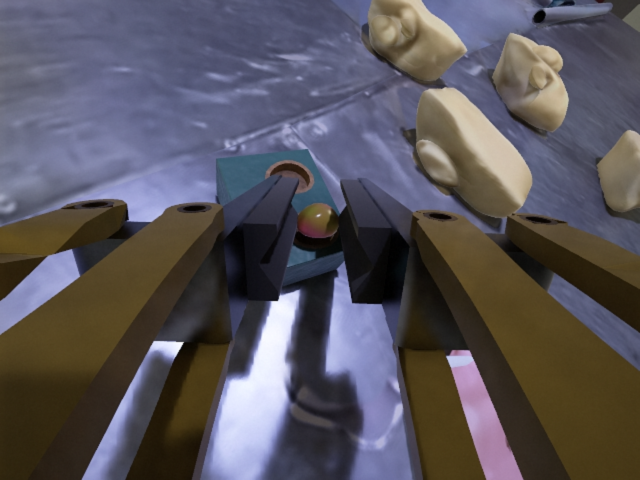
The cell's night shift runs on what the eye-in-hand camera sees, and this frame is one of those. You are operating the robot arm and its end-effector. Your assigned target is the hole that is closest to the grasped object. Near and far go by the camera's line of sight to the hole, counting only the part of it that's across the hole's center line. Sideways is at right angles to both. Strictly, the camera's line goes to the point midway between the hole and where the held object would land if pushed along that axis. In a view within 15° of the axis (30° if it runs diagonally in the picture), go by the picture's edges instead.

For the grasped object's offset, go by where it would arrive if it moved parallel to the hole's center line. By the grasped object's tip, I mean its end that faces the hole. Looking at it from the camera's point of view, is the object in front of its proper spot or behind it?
front
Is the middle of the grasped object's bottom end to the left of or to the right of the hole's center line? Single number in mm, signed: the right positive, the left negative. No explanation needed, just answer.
0
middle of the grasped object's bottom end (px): (316, 224)
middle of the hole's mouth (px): (313, 229)
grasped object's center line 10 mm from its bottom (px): (322, 213)
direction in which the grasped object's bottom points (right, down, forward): [-0.28, 0.46, 0.84]
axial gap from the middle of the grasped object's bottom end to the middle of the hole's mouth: 9 mm
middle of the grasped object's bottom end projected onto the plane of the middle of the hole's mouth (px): (311, 233)
